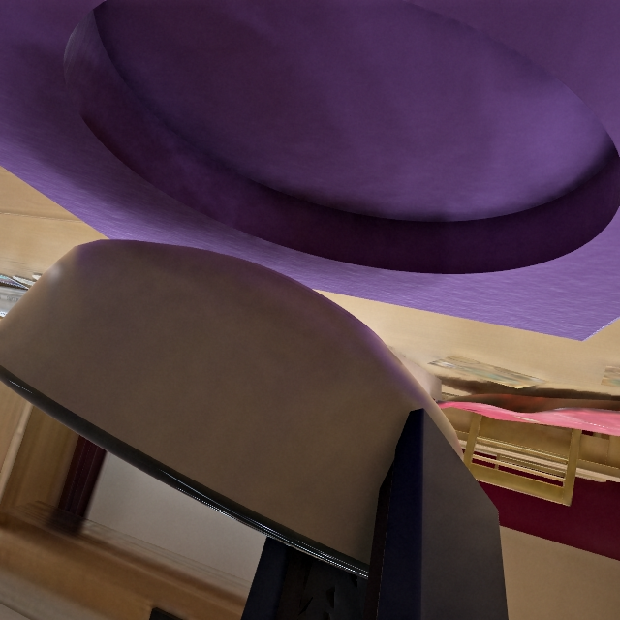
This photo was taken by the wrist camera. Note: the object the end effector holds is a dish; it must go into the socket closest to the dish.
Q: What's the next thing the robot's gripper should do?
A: Swing the dish's tail end 13 deg right and 2 deg to the far side, pivoting on its leading end. Move the dish 1 mm right and 27 mm to the near side. Then slide it straight in.
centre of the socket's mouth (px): [332, 184]
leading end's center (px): [292, 310]
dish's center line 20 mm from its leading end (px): [245, 398]
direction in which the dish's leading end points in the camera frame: [0.46, -0.86, 0.22]
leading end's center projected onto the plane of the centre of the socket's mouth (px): [312, 233]
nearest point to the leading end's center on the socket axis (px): [307, 282]
